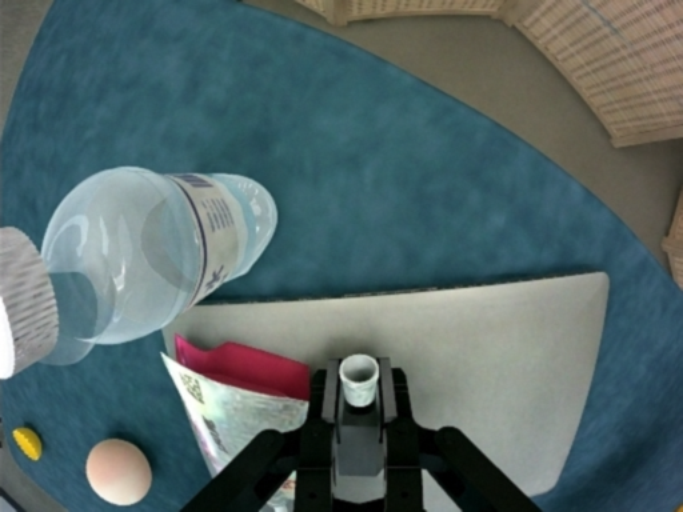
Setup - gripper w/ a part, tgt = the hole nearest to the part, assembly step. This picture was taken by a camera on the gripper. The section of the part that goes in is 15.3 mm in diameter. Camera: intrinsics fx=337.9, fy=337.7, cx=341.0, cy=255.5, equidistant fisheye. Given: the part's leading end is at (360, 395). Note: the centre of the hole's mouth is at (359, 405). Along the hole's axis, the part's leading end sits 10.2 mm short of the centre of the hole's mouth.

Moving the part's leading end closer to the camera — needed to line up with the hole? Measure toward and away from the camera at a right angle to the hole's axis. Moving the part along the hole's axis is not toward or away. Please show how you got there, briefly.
Leading end at (360, 395), hole at (359, 405)
Gap along the axis ≈ 10.2 mm
Pushed straight in, it lands at (360, 411)
Its miss has a component of 6.3 px closer to the camera
Scale that way ≈ 1.17 px/mm
Offset = 6.3 / 1.17 = 5.4 mm
Answer: No
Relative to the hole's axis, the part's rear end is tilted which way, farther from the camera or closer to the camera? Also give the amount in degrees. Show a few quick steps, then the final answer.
If it were straight, the part would be seen about 55° from end-on
It's seen about 33° from end-on
Its rear end leans 55 - 33 = 22° closer to the camera, so its leading end points farther from the camera
Answer: 22° closer
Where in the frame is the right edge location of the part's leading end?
(375, 395)
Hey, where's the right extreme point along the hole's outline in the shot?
(375, 405)
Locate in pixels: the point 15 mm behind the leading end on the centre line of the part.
(359, 377)
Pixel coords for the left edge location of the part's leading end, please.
(344, 395)
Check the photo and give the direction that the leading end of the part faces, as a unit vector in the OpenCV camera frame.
[0.06, 0.83, 0.55]
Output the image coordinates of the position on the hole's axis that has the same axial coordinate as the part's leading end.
(359, 389)
